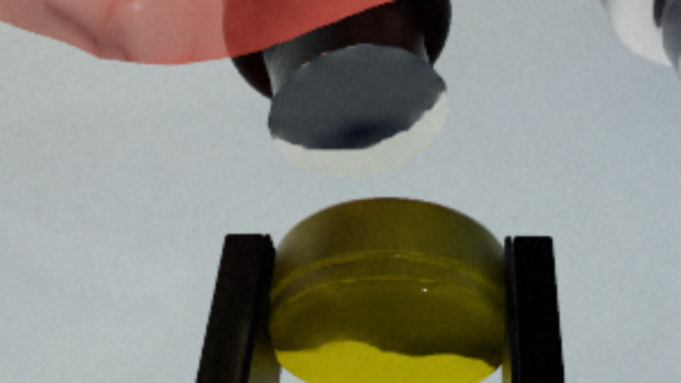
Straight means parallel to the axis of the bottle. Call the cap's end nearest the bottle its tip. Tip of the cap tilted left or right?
Right
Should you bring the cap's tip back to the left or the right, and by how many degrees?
The left, 12°
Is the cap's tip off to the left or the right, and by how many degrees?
The right, 12°
